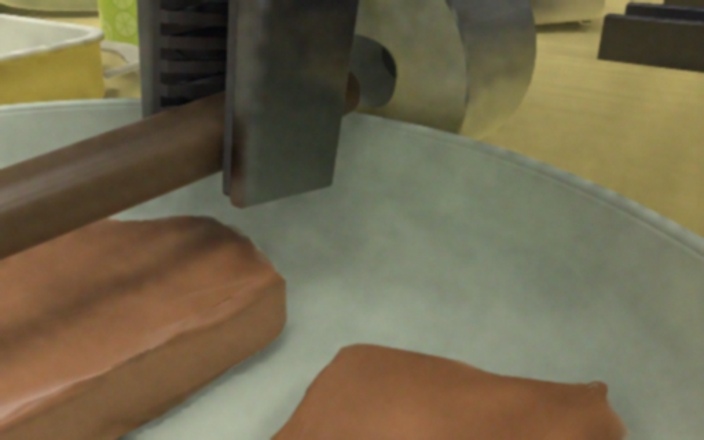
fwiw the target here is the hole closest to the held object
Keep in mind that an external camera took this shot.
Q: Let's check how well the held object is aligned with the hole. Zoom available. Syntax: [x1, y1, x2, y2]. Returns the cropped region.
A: [110, 0, 430, 320]
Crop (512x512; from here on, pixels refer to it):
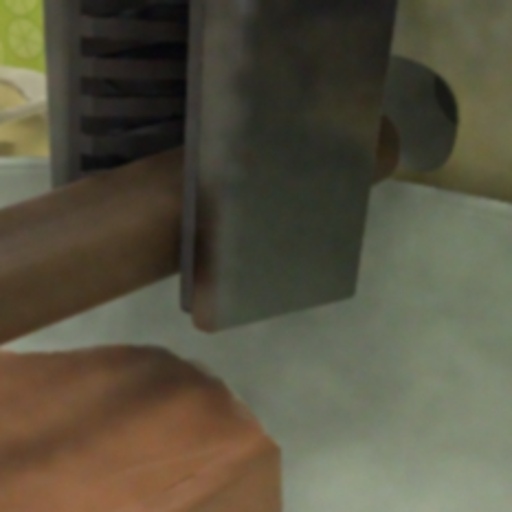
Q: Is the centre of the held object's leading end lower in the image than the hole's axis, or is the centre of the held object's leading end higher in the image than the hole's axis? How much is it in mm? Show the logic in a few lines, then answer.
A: Leading end at (374, 136), hole at (403, 113)
Gap along the axis ≈ 8.4 mm
Pushed straight in, it lands at (411, 123)
Its miss has a component of 11.6 px down in the image
Scale that way ≈ 7.31 px/mm
Offset = 11.6 / 7.31 = 1.6 mm
Final answer: 1.6 mm lower
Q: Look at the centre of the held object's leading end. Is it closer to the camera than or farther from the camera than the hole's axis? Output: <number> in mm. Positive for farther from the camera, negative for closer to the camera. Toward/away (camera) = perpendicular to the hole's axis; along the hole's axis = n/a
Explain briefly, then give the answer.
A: Leading end at (374, 136), hole at (403, 113)
Gap along the axis ≈ 8.4 mm
Pushed straight in, it lands at (411, 123)
Its miss has a component of 4.8 px closer to the camera
Scale that way ≈ 5.56 px/mm
Offset = 4.8 / 5.56 = 0.9 mm
Final answer: -0.9
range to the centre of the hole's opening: 14.4 cm
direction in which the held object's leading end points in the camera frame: [0.62, -0.38, 0.69]
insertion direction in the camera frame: [0.62, -0.37, 0.70]
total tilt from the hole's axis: 1°
